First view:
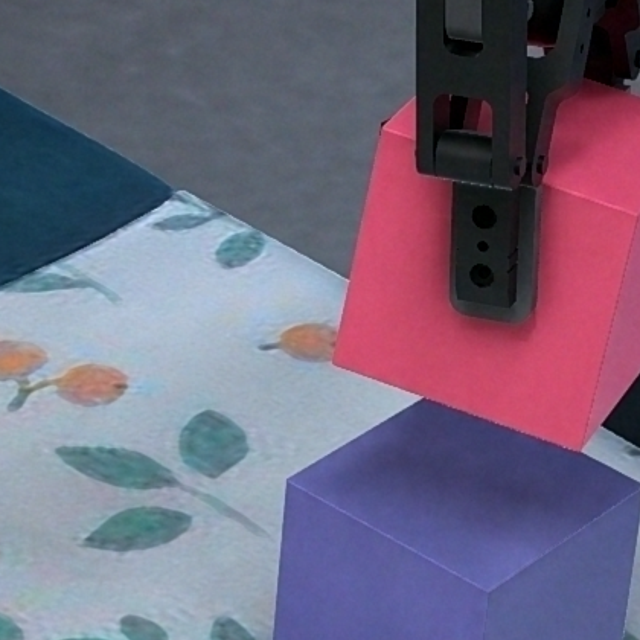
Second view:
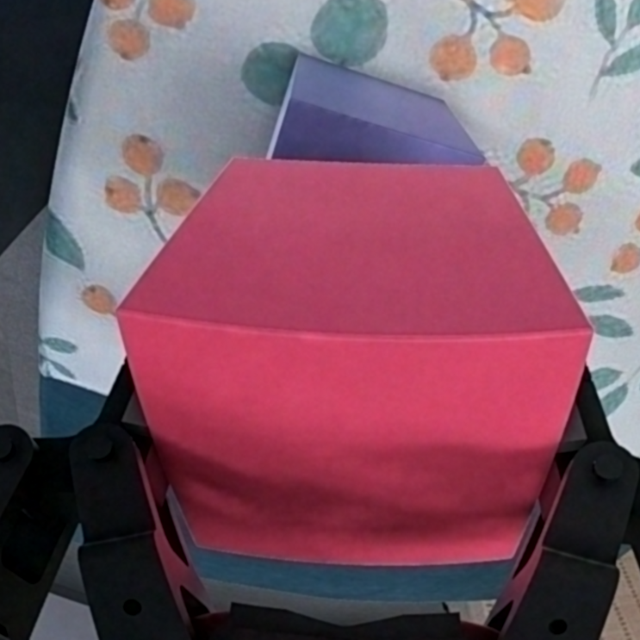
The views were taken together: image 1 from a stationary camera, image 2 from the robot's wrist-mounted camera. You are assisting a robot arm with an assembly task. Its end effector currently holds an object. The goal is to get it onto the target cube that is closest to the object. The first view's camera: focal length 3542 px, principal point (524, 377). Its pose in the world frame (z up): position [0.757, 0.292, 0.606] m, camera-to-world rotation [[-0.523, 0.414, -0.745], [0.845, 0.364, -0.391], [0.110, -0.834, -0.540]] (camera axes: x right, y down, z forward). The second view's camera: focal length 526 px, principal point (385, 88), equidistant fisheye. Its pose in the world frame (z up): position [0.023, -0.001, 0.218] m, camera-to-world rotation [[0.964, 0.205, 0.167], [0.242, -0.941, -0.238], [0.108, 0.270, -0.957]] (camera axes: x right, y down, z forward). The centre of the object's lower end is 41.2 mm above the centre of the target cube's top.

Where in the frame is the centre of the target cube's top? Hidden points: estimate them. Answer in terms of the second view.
(358, 218)
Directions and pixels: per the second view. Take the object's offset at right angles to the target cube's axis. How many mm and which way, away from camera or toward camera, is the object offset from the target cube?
4.1 mm toward the camera.
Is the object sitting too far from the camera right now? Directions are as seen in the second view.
No
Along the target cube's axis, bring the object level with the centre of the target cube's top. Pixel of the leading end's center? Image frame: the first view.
(482, 482)
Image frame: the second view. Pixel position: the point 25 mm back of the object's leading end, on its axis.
(359, 332)
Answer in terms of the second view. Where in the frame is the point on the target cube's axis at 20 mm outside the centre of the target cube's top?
(362, 249)
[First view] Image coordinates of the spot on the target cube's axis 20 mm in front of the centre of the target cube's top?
(474, 420)
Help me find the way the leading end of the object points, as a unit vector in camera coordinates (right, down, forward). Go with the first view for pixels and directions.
[-0.20, 0.86, 0.47]
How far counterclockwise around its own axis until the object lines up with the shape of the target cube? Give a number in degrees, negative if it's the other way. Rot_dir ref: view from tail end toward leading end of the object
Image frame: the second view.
-18
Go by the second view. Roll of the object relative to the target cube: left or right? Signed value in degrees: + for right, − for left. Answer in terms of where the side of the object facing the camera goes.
-18
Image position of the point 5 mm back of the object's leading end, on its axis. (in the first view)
(502, 340)
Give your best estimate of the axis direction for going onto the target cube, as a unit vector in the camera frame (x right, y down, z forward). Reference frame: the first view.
[-0.11, 0.83, 0.54]
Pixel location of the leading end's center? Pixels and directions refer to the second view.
(362, 278)
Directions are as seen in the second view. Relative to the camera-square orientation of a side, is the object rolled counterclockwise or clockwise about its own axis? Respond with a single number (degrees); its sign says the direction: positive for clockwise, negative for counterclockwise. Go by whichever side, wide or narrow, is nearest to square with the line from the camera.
-2
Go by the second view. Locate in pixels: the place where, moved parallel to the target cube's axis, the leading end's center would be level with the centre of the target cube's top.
(354, 209)
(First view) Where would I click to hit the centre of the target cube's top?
(467, 481)
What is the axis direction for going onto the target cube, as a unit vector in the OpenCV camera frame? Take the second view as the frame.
[-0.11, -0.27, 0.96]
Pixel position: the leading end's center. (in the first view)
(498, 356)
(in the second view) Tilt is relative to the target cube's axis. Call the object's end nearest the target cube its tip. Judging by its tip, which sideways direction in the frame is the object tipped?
Right
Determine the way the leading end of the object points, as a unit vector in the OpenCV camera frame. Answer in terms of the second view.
[-0.01, -0.21, 0.98]
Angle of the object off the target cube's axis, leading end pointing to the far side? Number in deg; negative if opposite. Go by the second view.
+4
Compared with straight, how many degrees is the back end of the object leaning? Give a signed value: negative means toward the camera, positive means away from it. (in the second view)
-4°
